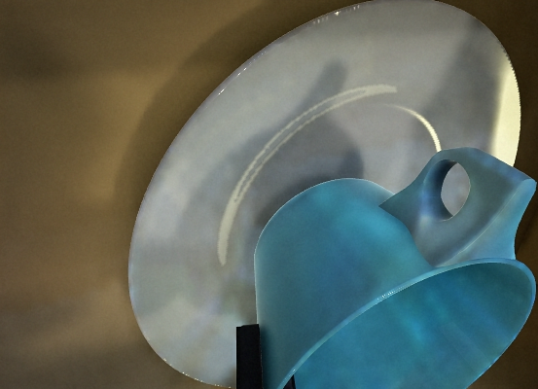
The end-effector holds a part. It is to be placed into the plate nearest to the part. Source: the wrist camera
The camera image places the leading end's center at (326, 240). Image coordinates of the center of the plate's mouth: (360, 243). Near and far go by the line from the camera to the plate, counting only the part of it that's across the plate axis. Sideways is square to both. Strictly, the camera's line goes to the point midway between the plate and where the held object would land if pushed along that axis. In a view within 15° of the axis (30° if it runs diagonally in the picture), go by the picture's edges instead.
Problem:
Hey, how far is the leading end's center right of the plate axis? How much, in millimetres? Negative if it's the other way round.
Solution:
-10.6
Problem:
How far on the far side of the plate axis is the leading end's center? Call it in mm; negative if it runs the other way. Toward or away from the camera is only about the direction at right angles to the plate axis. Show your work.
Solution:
Leading end at (326, 240), plate at (360, 243)
Gap along the axis ≈ 5.5 mm
Pushed straight in, it lands at (320, 233)
Its miss has a component of 34.9 px closer to the camera
Scale that way ≈ 1.32 px/mm
Offset = 34.9 / 1.32 = 26.4 mm
Answer: -26.4
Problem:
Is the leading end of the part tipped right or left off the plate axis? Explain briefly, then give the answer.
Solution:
Leading end at (326, 240)
50 mm back along its center line: (386, 332)
If it were straight, that would be at (399, 322)
The difference has a component of 15.9 px left
At about 2.85 px/mm, that's 15.9 / 2.85 = 5.6 mm
Its back end leans asin(5.6 / 50) = 6° that way, so its leading end points right
Answer: Right
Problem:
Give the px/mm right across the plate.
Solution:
2.0
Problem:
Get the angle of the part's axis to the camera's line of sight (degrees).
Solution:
50°
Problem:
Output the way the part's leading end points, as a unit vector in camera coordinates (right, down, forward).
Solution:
[-0.39, -0.56, 0.73]
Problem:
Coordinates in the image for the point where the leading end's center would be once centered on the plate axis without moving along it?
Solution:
(366, 250)
